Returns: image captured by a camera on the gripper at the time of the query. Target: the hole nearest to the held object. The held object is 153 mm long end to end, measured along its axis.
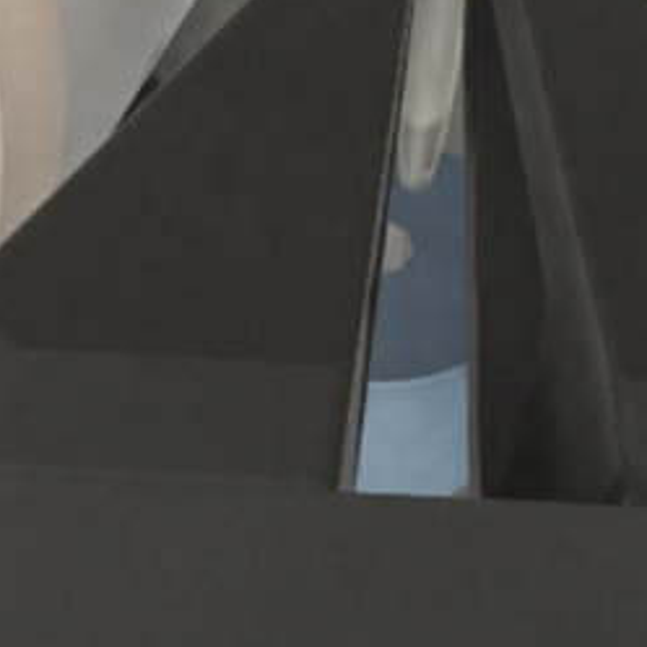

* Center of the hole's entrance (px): x=378, y=245
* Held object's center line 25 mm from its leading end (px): x=433, y=29
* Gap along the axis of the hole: 9.1 mm
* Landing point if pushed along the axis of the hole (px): x=409, y=238
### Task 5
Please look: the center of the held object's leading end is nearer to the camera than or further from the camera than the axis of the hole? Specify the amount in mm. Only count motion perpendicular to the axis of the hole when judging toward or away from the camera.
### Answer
Further, 1.8 mm
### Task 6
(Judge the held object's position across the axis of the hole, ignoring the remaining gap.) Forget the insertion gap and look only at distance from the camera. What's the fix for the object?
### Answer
Move it toward the camera.
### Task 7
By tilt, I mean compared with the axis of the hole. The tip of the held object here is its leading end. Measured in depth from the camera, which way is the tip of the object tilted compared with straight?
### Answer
Away from the camera
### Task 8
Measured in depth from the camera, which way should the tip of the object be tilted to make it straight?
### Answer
Toward the camera
